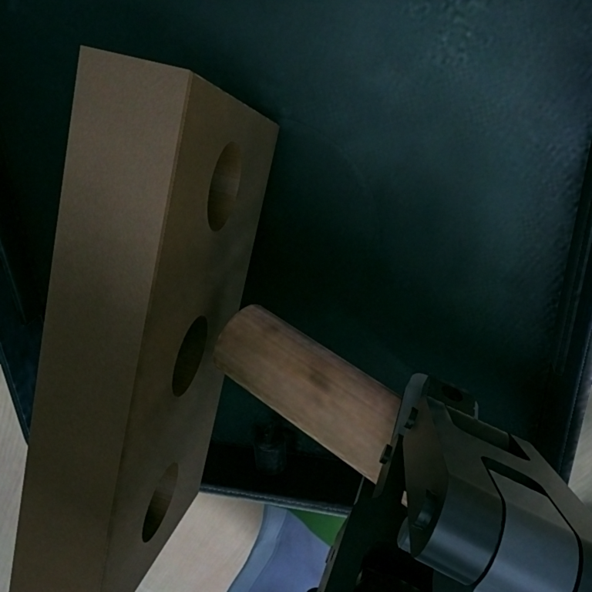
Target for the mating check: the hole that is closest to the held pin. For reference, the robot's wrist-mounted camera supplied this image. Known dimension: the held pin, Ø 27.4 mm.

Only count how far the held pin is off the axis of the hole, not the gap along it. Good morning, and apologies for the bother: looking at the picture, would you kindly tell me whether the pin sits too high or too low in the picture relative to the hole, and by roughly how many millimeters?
Too high, by 12 mm

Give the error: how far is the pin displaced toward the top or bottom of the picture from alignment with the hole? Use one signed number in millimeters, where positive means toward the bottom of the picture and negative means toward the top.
-12 mm

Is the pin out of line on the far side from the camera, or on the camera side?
On the far side from the camera, 9 mm.

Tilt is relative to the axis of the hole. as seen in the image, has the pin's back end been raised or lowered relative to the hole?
it's been lowered.

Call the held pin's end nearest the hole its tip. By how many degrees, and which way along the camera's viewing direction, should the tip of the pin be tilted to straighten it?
13° toward the camera

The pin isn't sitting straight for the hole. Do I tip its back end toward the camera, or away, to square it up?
Away

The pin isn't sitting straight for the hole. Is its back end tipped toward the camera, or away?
Toward
